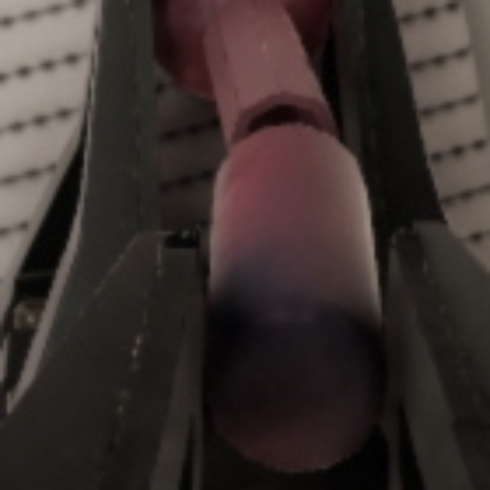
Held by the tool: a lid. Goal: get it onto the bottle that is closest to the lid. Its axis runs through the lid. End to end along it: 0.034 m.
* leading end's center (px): (289, 194)
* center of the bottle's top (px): (284, 142)
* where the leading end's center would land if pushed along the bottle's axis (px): (279, 163)
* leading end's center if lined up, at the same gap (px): (294, 172)

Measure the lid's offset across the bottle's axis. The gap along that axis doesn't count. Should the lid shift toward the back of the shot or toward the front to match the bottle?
Toward the front

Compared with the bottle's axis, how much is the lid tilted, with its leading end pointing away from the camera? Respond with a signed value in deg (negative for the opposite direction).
8

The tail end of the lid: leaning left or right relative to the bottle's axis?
left
